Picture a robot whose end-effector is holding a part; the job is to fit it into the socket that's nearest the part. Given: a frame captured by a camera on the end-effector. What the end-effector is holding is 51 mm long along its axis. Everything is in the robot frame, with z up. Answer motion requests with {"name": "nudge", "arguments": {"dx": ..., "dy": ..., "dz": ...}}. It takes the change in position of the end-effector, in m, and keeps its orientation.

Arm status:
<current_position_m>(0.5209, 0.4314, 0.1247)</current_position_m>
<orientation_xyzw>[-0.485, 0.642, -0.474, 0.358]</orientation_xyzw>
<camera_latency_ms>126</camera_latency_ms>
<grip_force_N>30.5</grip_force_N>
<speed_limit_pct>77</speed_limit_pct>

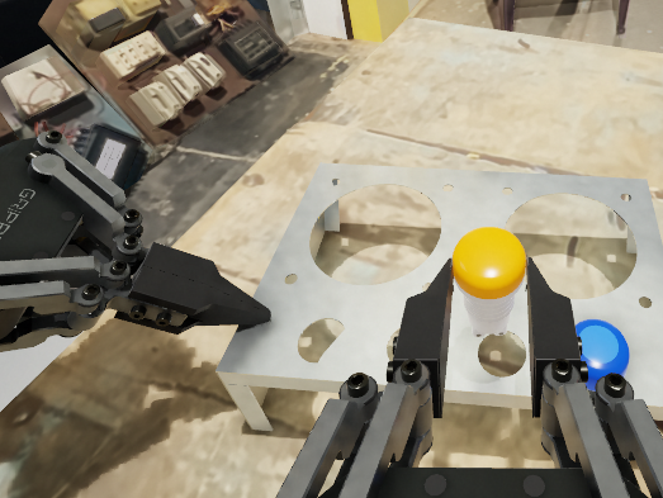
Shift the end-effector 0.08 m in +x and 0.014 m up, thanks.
{"name": "nudge", "arguments": {"dx": 0.0800, "dy": 0.0000, "dz": 0.0140}}

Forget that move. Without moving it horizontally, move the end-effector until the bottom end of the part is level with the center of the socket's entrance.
{"name": "nudge", "arguments": {"dx": 0.0000, "dy": 0.0000, "dz": -0.0211}}
